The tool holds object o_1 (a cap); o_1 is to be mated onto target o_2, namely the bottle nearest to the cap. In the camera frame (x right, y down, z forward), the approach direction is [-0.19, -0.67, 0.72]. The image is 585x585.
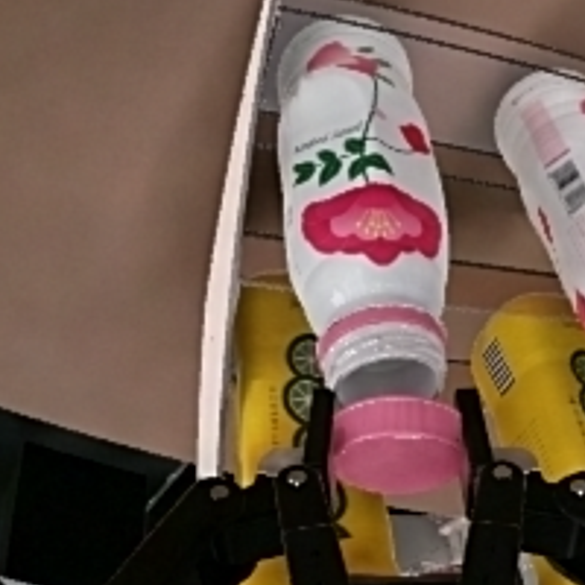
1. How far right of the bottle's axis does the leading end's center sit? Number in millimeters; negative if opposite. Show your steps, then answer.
Leading end at (397, 432), bottle at (388, 389)
Gap along the axis ≈ 12.9 mm
Pushed straight on, it lands at (391, 396)
Its miss has a component of 1.4 px right
Scale that way ≈ 3.29 px/mm
Offset = 1.4 / 3.29 = 0.4 mm
Final answer: 0.4
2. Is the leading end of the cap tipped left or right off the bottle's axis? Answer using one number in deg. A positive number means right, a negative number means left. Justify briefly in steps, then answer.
Leading end at (397, 432)
10 mm back along its center line: (398, 461)
If it were straight, that would be at (402, 461)
The difference has a component of 4.2 px left
At about 3.49 px/mm, that's 4.2 / 3.49 = 1.2 mm
Its tail end leans asin(1.2 / 10) = 7° that way, so its leading end points right
Final answer: 7
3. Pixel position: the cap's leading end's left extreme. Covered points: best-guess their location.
(328, 435)
